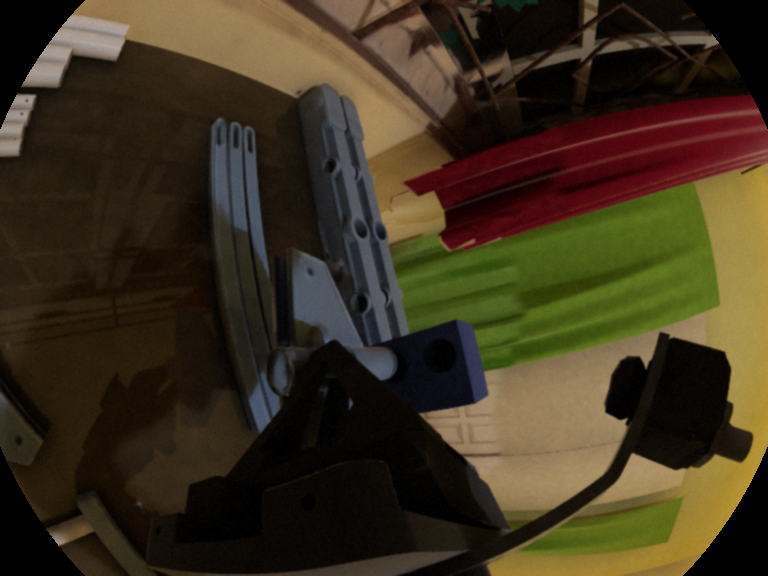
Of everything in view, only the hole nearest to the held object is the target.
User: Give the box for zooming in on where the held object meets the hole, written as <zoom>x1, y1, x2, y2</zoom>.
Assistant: <zoom>330, 300, 430, 400</zoom>
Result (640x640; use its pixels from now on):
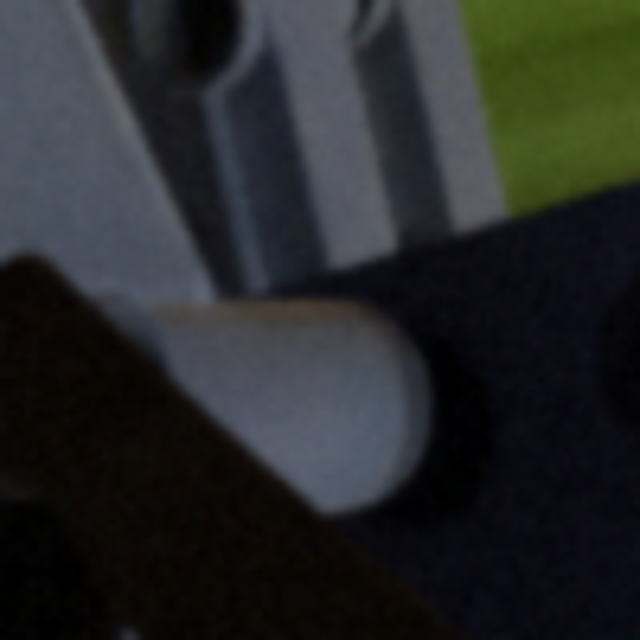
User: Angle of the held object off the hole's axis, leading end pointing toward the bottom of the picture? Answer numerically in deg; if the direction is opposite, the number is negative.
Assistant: -3
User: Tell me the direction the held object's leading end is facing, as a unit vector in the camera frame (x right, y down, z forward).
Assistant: [0.54, 0.15, 0.83]
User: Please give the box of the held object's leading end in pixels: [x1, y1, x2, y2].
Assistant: [255, 300, 433, 508]
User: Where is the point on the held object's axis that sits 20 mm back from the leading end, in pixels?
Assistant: [233, 416]
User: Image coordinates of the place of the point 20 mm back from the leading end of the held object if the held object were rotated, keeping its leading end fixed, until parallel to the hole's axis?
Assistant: [230, 406]
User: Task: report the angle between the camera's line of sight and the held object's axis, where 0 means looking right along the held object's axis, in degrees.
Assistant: 33°
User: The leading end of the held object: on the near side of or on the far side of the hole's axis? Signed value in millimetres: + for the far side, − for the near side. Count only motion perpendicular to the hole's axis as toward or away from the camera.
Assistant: -2.4
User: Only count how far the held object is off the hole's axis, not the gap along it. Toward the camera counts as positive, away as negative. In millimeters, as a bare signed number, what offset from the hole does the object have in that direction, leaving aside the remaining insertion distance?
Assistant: 2.4
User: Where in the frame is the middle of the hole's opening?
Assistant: [401, 431]
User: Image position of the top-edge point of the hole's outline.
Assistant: [397, 328]
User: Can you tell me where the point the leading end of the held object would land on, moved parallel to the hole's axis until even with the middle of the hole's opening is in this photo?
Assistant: [418, 402]
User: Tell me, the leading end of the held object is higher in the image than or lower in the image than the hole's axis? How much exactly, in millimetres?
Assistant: higher, 3.3 mm
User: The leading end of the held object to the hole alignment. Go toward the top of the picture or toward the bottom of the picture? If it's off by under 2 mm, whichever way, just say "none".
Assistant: down
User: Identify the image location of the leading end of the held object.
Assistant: [341, 404]
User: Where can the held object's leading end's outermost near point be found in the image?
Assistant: [433, 400]
